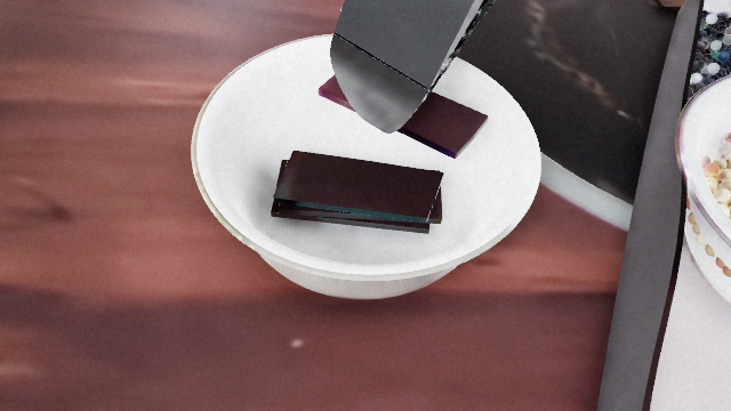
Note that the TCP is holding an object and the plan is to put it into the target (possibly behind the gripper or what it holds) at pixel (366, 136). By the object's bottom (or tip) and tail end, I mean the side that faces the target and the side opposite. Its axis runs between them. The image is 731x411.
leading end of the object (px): (401, 107)
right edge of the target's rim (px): (525, 154)
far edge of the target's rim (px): (379, 41)
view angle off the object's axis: 49 deg
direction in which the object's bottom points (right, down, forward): [-0.07, 0.65, 0.76]
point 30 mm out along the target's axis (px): (373, 60)
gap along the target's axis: 3.3 mm
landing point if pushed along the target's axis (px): (400, 115)
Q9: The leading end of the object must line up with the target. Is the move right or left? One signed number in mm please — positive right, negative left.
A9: -10.3
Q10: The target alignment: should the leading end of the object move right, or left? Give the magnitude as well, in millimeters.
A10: 10.3 mm left
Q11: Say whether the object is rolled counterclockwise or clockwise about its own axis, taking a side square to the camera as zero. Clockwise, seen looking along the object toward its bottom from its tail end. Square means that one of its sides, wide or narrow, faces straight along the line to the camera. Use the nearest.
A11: clockwise
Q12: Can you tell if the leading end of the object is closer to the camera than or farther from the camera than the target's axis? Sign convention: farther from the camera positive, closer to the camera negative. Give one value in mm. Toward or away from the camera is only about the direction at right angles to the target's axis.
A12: 11.9
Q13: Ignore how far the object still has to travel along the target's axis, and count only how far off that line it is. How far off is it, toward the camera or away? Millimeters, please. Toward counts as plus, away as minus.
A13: -11.9 mm
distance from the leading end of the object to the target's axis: 15.8 mm
